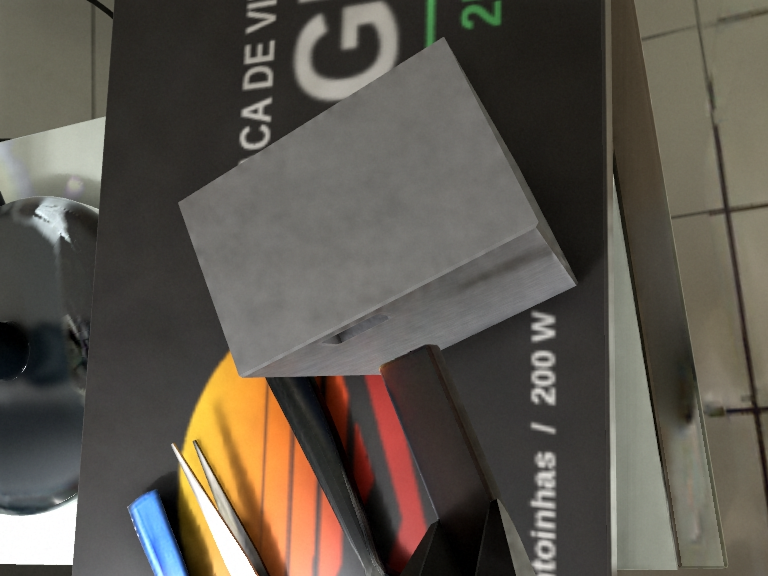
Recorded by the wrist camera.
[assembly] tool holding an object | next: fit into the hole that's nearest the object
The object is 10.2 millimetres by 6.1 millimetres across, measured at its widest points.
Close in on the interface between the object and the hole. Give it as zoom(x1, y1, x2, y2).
zoom(240, 196, 620, 576)
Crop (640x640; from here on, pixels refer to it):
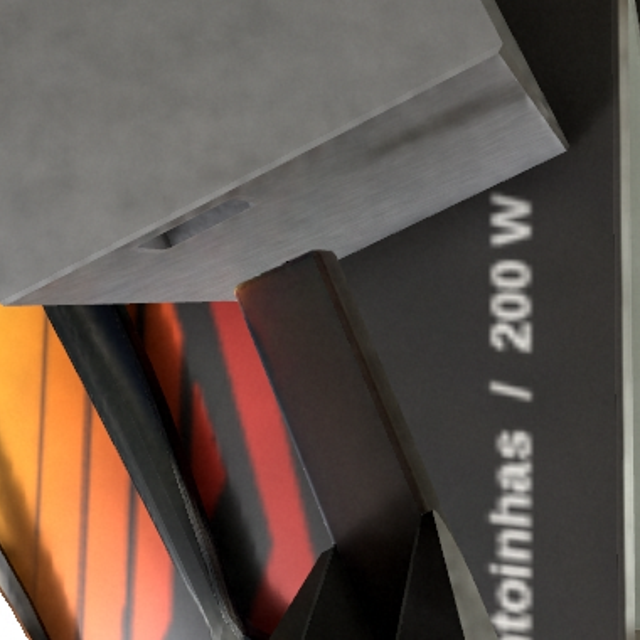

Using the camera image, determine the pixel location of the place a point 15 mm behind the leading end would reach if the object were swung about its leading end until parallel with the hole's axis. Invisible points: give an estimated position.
(341, 405)

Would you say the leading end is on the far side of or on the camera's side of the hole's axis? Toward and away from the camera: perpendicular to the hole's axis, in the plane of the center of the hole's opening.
camera's side

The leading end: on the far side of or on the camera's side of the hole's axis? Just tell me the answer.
camera's side

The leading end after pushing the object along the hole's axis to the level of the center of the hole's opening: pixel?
(252, 196)

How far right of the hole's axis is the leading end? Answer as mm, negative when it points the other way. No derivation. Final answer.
6.5

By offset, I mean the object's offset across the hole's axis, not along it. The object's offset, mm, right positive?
6.5 mm

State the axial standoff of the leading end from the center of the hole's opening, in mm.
8.1

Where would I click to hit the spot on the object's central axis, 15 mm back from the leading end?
(339, 406)

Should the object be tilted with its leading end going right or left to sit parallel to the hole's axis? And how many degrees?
1 degree left

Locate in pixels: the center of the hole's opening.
(197, 225)

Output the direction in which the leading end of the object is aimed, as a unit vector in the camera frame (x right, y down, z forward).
[-0.37, -0.90, 0.25]

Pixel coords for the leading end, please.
(282, 267)

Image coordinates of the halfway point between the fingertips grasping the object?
(396, 530)

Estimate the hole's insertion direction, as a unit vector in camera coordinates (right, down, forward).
[-0.38, -0.89, 0.26]

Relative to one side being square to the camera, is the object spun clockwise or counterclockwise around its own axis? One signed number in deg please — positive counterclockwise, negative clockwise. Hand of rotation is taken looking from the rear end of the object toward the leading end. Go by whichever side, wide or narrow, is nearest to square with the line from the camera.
18
